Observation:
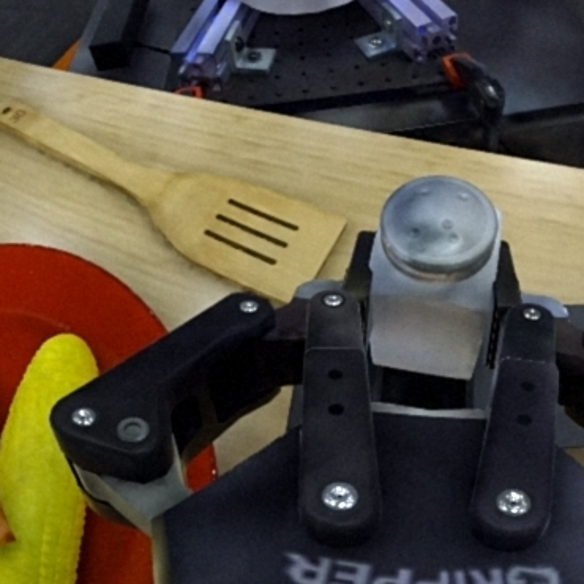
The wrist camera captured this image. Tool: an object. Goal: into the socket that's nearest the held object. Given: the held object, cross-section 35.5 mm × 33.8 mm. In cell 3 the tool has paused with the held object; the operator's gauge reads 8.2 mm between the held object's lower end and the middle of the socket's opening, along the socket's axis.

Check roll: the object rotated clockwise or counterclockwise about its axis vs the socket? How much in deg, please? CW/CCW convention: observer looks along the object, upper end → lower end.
Clockwise, 7°

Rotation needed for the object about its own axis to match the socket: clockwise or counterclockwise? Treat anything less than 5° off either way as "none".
Counterclockwise

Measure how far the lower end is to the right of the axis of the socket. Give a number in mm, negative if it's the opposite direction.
0.3

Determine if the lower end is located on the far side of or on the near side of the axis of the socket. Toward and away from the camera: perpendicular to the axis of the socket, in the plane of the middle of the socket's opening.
Far side

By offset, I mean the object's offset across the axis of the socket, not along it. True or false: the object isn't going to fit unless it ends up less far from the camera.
True

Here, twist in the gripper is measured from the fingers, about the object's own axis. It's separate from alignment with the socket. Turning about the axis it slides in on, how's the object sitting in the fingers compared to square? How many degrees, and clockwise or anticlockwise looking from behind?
7 degrees clockwise
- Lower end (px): (430, 328)
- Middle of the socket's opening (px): (424, 378)
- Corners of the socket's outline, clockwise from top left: (380, 331), (474, 335), (473, 428), (370, 423)
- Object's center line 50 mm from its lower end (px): (436, 253)
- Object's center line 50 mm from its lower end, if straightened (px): (435, 252)
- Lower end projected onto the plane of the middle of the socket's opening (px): (429, 337)
